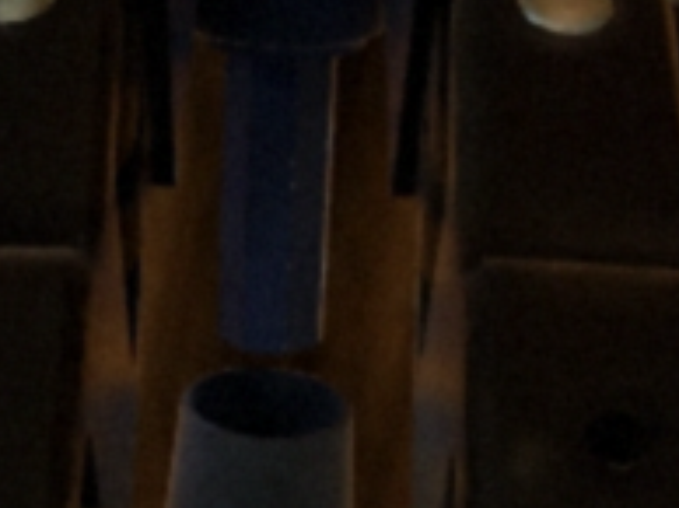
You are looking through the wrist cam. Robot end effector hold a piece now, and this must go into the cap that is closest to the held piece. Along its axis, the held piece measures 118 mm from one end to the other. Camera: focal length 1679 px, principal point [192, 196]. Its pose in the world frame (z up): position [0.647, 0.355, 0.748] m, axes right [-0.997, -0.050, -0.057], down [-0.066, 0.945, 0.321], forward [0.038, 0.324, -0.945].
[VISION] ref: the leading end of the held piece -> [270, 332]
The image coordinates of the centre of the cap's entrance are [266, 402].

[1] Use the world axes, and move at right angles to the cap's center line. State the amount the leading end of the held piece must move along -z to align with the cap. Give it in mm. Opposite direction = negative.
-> 1.8
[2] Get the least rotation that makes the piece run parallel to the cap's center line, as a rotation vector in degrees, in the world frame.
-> [0, 0, -2]
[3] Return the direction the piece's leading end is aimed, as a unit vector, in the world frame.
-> [-0.03, 1.00, 0.00]
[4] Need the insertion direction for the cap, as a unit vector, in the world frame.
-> [0.00, 1.00, -0.01]
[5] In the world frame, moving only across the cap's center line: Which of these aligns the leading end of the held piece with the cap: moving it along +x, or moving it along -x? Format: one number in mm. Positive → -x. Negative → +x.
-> 0.1
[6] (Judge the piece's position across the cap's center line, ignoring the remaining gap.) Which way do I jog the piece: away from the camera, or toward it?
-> away
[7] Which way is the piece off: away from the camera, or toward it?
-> toward
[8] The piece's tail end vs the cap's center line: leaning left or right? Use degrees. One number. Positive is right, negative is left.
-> -2
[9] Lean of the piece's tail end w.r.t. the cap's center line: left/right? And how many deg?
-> 2° left
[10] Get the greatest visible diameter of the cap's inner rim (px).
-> 154
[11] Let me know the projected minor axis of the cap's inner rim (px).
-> 68
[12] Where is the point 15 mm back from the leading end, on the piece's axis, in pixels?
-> [277, 162]
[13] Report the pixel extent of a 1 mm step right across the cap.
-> 11.6
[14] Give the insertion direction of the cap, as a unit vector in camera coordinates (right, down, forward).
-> [-0.05, 0.94, 0.33]
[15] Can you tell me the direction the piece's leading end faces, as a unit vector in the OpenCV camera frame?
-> [-0.02, 0.94, 0.33]
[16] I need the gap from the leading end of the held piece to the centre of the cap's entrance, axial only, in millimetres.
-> 7.3
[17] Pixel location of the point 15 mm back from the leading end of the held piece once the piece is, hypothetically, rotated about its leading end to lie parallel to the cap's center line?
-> [282, 162]
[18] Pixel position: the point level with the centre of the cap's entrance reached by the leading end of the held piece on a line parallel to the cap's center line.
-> [265, 411]
